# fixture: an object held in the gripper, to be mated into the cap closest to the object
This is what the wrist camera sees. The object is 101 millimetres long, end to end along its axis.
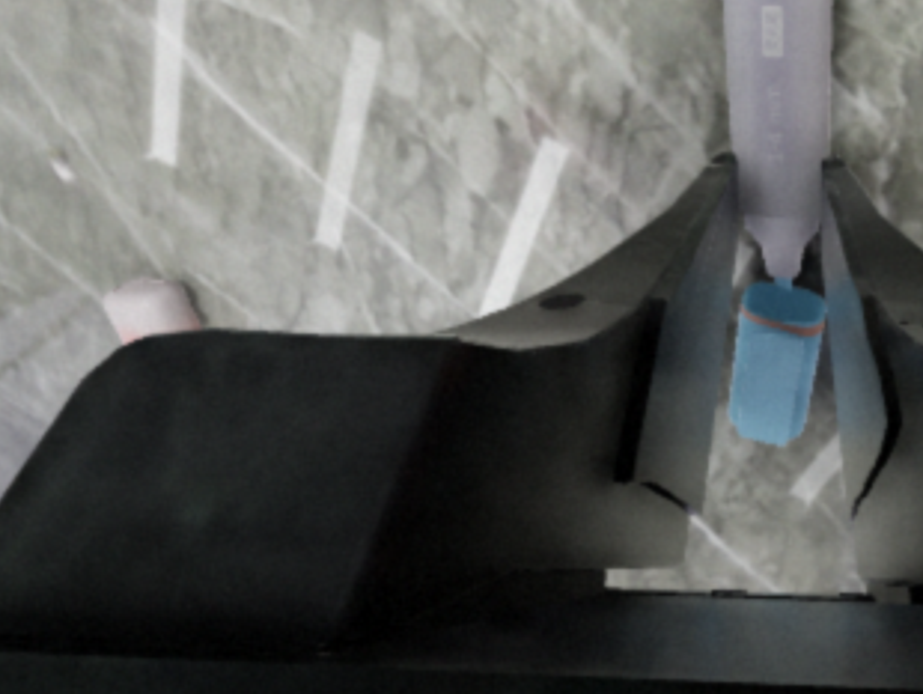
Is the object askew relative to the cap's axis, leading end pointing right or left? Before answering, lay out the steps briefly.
Leading end at (786, 288)
50 mm back along its center line: (783, 121)
If it were straight, that would be at (813, 120)
The difference has a component of 28.5 px left
At about 4.24 px/mm, that's 28.5 / 4.24 = 6.7 mm
Its tail end leans asin(6.7 / 50) = 8° that way, so its leading end points right
Answer: Right
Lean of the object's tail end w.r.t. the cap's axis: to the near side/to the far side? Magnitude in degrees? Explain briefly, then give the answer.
If it were straight, the object would be seen about 51° from end-on
It's seen about 48° from end-on
Its tail end leans 51 - 48 = 3° to the near side, so its leading end points to the far side
Answer: Near side, 3°
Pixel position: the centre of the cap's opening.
(784, 302)
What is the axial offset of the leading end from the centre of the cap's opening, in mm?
5.1 mm
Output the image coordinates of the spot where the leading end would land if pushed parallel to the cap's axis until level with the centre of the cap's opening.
(784, 303)
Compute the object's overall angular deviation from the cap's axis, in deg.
8°
